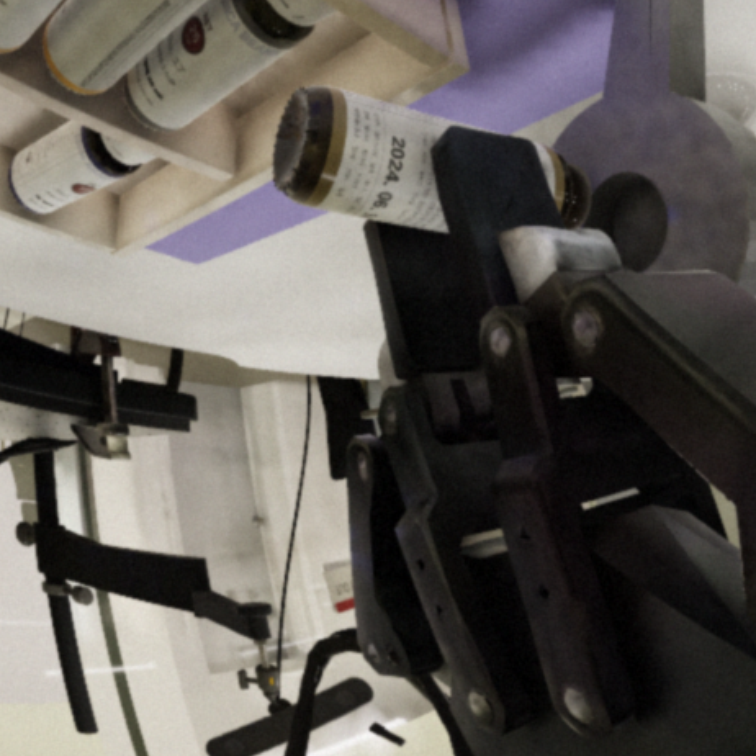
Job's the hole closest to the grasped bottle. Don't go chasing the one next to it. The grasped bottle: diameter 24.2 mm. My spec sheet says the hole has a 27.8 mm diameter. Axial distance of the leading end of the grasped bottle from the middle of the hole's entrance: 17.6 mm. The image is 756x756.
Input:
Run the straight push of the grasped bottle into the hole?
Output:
No. Tilt the grasped bottle's tail end 5.3° closer to the camera, pivoting on its leading end. Shift the grasped bottle 4.6 mm down in the image and 4.4 mm closer to the camera. Then push it straight in.
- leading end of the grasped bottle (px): [566, 200]
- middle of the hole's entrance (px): [623, 224]
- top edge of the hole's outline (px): [629, 171]
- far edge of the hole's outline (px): [584, 219]
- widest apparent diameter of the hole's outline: 106 px
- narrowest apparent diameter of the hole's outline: 83 px
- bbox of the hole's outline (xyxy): [583, 171, 667, 277]
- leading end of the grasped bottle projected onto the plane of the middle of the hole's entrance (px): [612, 206]
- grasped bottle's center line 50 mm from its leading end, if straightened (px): [390, 171]
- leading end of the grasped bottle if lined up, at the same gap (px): [576, 220]
